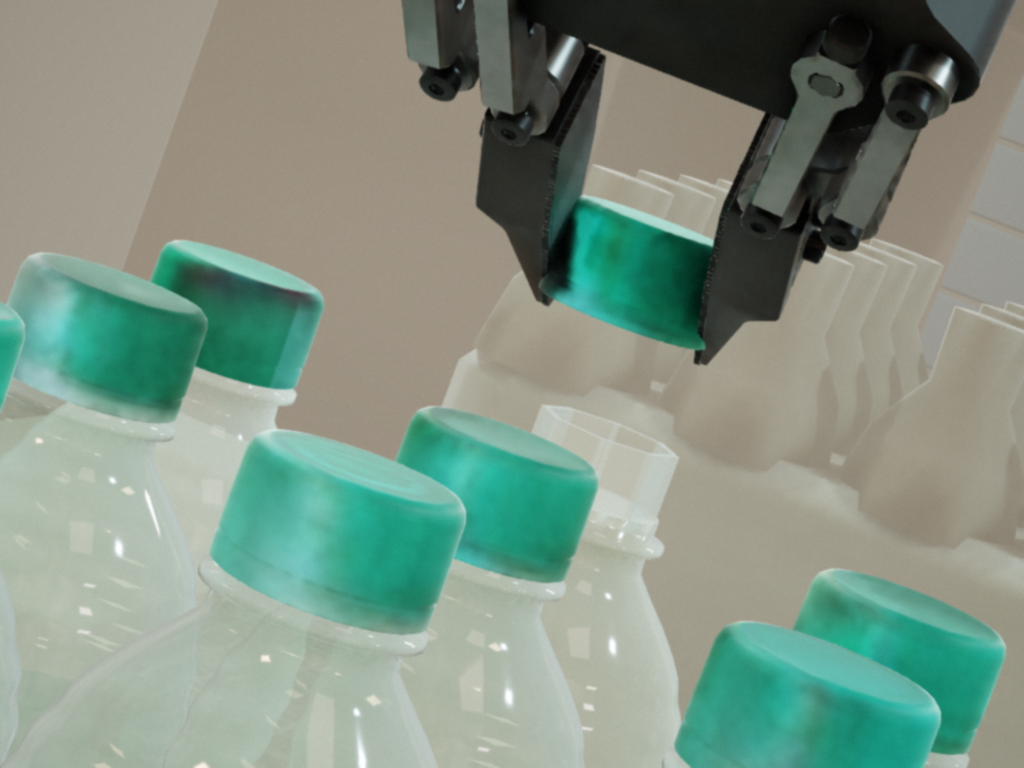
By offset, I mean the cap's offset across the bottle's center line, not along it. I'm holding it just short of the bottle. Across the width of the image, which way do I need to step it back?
To the right.
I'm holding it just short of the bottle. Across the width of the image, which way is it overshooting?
To the left.
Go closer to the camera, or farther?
Farther.
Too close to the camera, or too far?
Too close.
